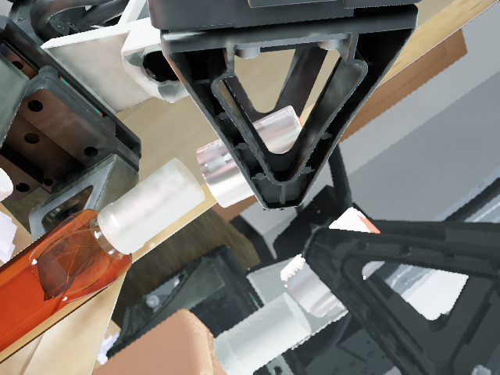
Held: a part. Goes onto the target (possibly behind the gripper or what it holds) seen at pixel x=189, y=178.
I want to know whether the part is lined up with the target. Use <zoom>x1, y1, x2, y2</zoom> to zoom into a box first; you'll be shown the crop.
<zoom>150, 80, 320, 250</zoom>
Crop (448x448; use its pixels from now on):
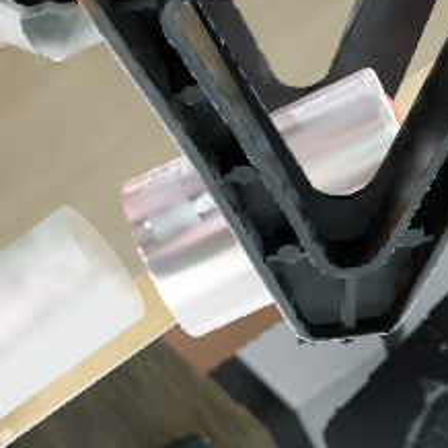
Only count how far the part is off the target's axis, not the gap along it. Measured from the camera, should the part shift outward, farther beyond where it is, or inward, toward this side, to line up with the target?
Inward
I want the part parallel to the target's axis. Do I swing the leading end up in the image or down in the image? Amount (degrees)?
Down, 11°
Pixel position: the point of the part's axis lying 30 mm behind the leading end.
[364, 164]
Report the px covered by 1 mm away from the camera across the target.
1.6
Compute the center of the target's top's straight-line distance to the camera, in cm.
19.5 cm
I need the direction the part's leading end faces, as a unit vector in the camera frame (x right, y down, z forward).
[-0.90, 0.42, 0.13]
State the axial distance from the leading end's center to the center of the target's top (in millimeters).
5.6 mm
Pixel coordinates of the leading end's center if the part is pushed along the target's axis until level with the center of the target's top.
[127, 284]
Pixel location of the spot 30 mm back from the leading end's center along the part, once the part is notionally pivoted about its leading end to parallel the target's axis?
[343, 128]
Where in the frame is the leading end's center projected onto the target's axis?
[138, 235]
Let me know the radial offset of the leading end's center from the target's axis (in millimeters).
5.2 mm
